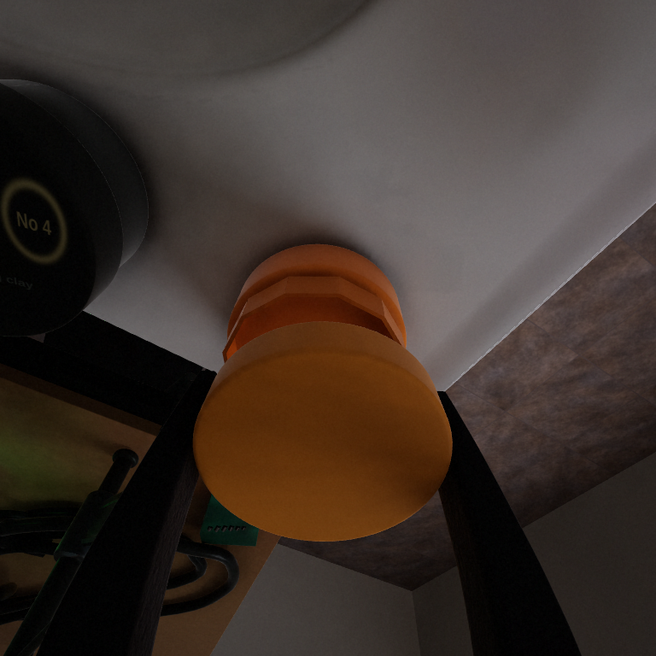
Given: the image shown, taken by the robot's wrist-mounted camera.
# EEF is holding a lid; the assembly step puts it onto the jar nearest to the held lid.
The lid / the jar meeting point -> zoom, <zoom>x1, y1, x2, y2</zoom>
<zoom>180, 170, 510, 500</zoom>
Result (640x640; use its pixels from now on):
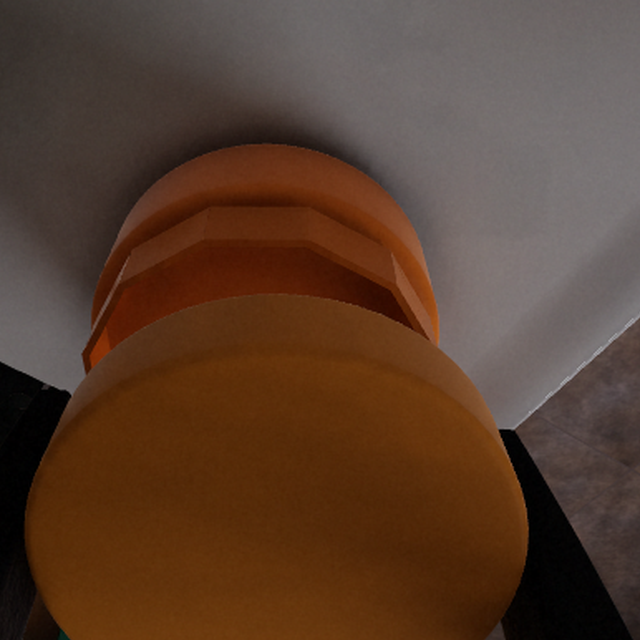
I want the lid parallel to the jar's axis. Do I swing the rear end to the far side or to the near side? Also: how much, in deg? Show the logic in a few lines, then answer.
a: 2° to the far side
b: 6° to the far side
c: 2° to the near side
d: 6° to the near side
If it were straight, the lid would be seen about 47° from end-on
It's seen about 41° from end-on
Its rear end leans 47 - 41 = 6° to the near side, so its leading end points to the far side
=> b
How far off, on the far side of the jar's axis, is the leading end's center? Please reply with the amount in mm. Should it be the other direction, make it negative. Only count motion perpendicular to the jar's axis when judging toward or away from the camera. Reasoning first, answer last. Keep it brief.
Leading end at (277,490), jar at (260,393)
Gap along the axis ≈ 21.4 mm
Pushed straight on, it lands at (282,405)
Its miss has a component of 10.6 px to the far side
Scale that way ≈ 4.06 px/mm
Offset = 10.6 / 4.06 = 2.6 mm
=> 2.6
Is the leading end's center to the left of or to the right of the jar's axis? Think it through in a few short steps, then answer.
Leading end at (277,490), jar at (260,393)
Gap along the axis ≈ 21.4 mm
Pushed straight on, it lands at (282,405)
Its miss has a component of 22.1 px right
Scale that way ≈ 5.31 px/mm
Offset = 22.1 / 5.31 = 4.2 mm
=> Right
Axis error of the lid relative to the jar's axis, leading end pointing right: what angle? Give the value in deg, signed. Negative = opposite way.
-1
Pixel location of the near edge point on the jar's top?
(269,234)
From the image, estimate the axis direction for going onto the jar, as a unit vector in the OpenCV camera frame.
[0.03, -0.55, 0.83]
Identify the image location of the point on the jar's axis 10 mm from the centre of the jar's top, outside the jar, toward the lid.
(257,429)
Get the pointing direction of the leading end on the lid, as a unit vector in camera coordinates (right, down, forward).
[0.01, -0.46, 0.89]
